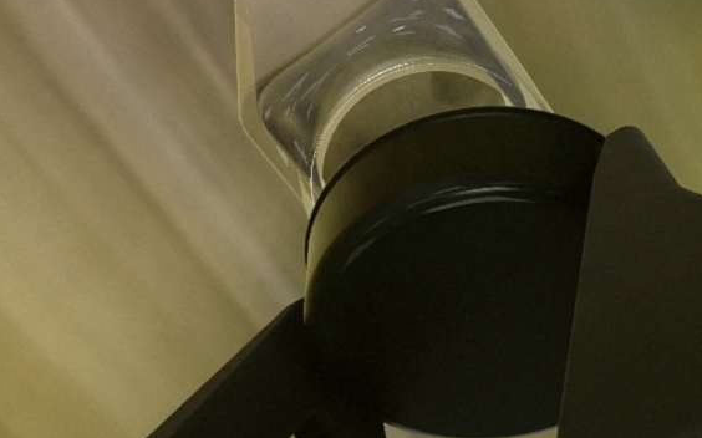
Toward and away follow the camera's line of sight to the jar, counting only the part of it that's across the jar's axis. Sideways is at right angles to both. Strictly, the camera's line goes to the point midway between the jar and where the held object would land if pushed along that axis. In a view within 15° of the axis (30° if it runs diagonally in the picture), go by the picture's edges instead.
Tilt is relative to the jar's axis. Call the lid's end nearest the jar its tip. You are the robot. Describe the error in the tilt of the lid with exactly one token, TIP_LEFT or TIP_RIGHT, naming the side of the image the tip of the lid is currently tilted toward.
TIP_RIGHT
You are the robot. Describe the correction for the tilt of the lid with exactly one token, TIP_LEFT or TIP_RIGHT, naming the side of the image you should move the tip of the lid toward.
TIP_LEFT
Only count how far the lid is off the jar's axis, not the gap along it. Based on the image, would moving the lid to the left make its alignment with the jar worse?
No
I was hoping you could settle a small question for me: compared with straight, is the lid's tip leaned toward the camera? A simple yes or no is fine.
Yes
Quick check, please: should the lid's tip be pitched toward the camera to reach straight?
No
